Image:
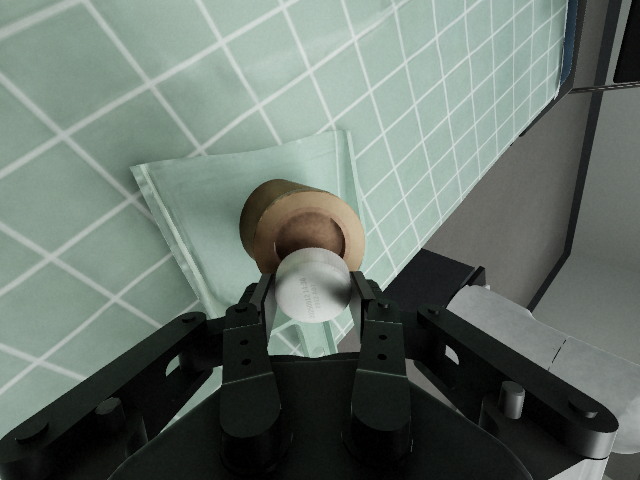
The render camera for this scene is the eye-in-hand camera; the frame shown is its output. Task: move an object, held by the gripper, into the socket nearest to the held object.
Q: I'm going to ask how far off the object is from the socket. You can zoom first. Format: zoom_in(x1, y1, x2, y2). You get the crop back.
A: zoom_in(210, 160, 410, 360)
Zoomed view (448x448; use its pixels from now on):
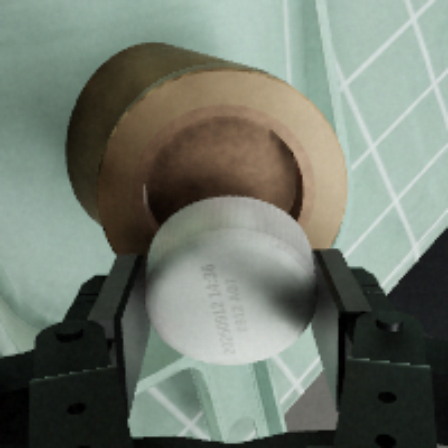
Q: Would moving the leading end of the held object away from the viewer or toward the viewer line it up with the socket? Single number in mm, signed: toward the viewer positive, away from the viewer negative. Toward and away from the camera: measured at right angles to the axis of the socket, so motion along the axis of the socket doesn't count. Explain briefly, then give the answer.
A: Leading end at x=230, y=263, socket at x=224, y=195
Gap along the axis ≈ 12.1 mm
Pushed straight in, it lands at x=226, y=245
Its miss has a component of 49.2 px away from the viewer
Scale that way ≈ 3.48 px/mm
Offset = 49.2 / 3.48 = 14.1 mm
Answer: 14.1
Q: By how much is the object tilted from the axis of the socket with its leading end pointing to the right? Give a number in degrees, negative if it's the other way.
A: 7
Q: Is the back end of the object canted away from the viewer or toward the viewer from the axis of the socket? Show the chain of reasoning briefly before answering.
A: If it were straight, the object would be seen about 24° from end-on
It's seen about 39° from end-on
Its back end leans 39 - 24 = 15° away from the viewer, so its leading end points toward the viewer
Answer: away
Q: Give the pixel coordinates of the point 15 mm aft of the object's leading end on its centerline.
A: x=231, y=304
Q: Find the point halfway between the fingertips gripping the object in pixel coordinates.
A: x=229, y=296
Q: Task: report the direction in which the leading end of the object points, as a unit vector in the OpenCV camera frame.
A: [-0.04, -0.52, 0.86]
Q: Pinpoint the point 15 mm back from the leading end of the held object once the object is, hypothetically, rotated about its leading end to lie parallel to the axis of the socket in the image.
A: x=235, y=290
